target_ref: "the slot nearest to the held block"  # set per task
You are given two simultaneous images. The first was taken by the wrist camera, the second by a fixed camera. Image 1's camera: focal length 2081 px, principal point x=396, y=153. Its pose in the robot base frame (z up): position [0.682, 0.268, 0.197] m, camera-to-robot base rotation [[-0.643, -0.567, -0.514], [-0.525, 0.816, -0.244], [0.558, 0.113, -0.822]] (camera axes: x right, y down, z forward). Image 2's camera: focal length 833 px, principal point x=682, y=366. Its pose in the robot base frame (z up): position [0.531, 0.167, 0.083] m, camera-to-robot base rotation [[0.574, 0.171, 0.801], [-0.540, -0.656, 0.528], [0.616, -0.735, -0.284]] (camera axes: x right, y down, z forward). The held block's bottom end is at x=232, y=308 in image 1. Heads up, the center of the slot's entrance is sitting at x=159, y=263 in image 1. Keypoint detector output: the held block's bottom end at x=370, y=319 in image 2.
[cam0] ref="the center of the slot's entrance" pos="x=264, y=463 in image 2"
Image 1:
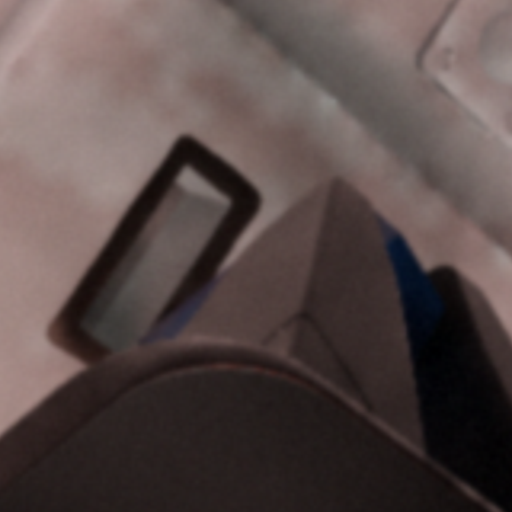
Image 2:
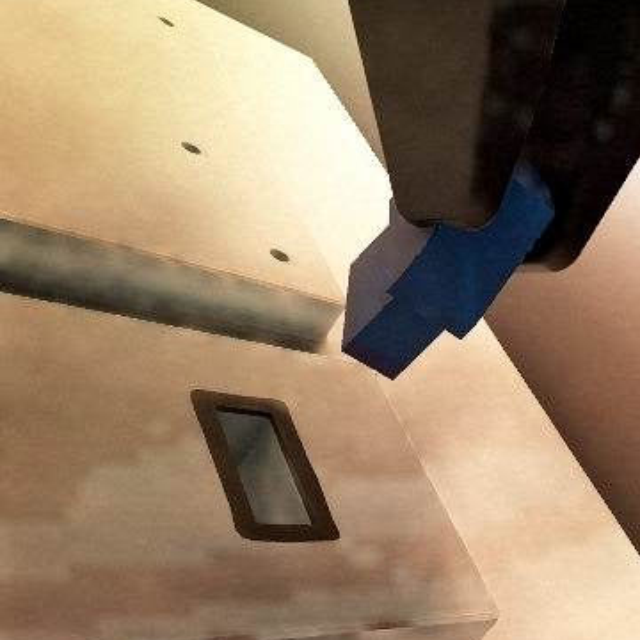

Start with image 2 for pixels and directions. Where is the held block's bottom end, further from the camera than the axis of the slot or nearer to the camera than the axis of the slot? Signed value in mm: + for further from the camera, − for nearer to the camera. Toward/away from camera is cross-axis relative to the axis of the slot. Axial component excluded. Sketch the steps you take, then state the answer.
Image 2: leading end at x=370, y=319, slot at x=264, y=463
Image 1: leading end at x=232, y=308, slot at x=159, y=263
Let g be the gap along the axis, d the offset away from image 2's camera, and s the offset to the right in image 2
s ≈ 0.8 mm
In image 2 it looks 19.6 mm out along the axis: 0.8 g + 0.6 d = 19.6
In image 1 it looks 7.5 mm out along the axis: 0.49 g - 0.7 d - 0.52 s = 7.5
Solving: g = 21.6 mm, d = 3.8 mm
Answer: 3.8

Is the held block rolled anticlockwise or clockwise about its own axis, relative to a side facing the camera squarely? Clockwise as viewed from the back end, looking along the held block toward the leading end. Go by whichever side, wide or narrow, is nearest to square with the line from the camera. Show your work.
Across its leading end, its midline runs from x=345, y=304 to x=394, y=334
Square to the camera, that would run from x=347, y=300 to x=392, y=339
So it's rolled about 21° anticlockwise
Answer: anticlockwise

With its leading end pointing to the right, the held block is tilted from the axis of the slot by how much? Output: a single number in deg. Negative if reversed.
-9

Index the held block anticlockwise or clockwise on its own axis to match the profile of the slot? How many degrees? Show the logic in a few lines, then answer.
Across its leading end, its midline runs from x=345, y=304 to x=394, y=334
Matched to the slot, that would run from x=346, y=311 to x=392, y=327
So it's rolled about 21° clockwise
Answer: 21° anticlockwise

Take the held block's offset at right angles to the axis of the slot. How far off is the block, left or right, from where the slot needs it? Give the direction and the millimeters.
0.8 mm right

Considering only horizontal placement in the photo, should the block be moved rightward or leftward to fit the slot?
It should be moved leftward.
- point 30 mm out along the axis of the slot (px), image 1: x=318, y=317
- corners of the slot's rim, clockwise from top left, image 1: x=186, y=162, x=238, y=204, x=131, y=365, x=76, y=325
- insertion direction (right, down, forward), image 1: [-0.56, -0.11, 0.82]
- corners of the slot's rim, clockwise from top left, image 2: x=213, y=404, x=272, y=412, x=318, y=525, x=256, y=524
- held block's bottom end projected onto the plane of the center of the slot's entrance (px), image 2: x=281, y=450
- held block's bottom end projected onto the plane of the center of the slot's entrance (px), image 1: x=123, y=269

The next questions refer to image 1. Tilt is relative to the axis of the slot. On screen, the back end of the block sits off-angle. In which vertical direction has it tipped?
Up

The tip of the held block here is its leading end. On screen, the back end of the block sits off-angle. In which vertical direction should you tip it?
Down
